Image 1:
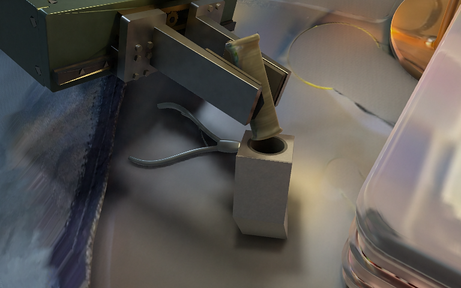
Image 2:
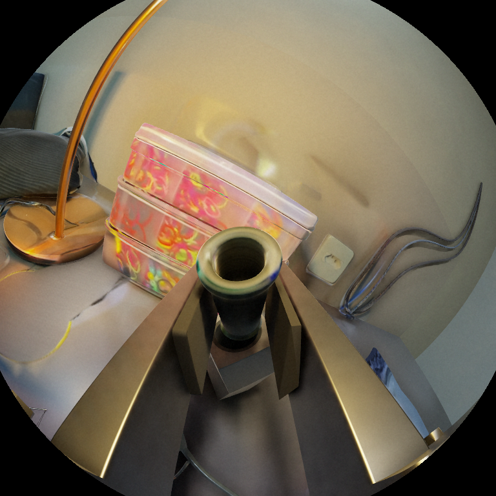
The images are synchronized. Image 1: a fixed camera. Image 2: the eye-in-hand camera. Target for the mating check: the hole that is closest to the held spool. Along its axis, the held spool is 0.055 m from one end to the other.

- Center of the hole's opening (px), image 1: [267, 144]
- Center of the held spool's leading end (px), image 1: [266, 133]
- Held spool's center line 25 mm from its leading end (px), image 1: [255, 92]
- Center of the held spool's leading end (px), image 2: [240, 321]
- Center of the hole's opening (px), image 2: [236, 331]
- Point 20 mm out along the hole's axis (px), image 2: [232, 306]
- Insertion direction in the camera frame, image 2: [0.04, 0.85, 0.52]
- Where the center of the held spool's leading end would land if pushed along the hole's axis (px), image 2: [241, 330]
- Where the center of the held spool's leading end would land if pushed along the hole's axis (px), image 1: [265, 146]
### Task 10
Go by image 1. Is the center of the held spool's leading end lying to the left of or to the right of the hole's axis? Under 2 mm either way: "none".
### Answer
none
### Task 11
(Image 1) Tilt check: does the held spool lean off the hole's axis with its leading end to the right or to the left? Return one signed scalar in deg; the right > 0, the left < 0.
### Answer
21
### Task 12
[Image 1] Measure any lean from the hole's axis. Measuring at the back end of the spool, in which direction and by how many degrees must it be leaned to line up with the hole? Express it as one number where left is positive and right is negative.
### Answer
-21°
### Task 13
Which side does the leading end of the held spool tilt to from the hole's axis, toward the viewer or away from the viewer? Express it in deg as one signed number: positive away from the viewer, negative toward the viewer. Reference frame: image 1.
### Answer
-10
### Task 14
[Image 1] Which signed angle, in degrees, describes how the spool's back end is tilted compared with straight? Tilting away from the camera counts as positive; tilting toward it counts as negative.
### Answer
+10°
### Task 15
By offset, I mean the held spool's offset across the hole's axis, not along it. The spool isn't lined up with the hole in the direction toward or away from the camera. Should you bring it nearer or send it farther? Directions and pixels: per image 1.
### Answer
Farther
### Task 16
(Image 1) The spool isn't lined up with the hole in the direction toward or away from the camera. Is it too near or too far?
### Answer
Too near
